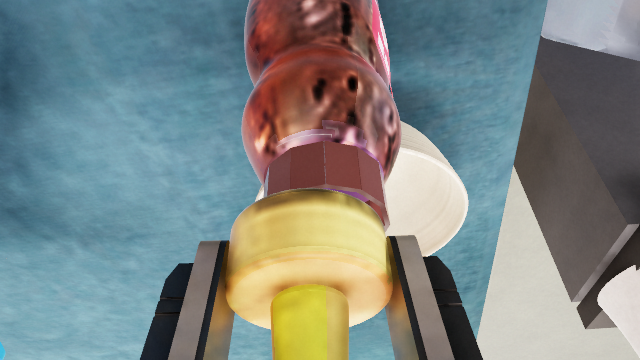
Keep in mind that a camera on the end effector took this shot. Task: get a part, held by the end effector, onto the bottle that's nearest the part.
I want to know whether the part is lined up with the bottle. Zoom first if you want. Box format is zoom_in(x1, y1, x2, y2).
zoom_in(130, 30, 460, 360)
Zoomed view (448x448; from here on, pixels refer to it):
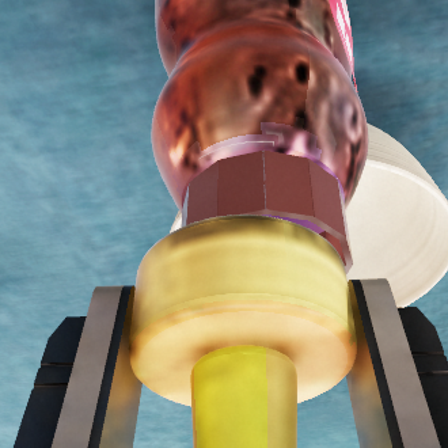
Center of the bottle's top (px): [265, 266]
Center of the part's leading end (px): [241, 277]
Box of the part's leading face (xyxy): [138, 210, 344, 330]
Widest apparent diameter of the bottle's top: 173 px
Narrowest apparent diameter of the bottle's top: 101 px
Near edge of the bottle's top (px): [265, 210]
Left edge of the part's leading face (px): [139, 281]
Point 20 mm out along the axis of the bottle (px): [269, 357]
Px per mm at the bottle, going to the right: 5.0
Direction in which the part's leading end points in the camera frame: [-0.04, -0.74, 0.67]
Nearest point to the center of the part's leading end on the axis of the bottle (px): [266, 277]
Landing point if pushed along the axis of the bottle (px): [241, 267]
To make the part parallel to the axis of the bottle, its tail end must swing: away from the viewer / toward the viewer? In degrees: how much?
Away, 1°
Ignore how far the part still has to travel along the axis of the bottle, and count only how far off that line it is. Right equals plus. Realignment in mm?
4.9 mm
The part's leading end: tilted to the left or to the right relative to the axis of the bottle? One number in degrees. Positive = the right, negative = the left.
0
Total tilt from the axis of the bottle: 1°
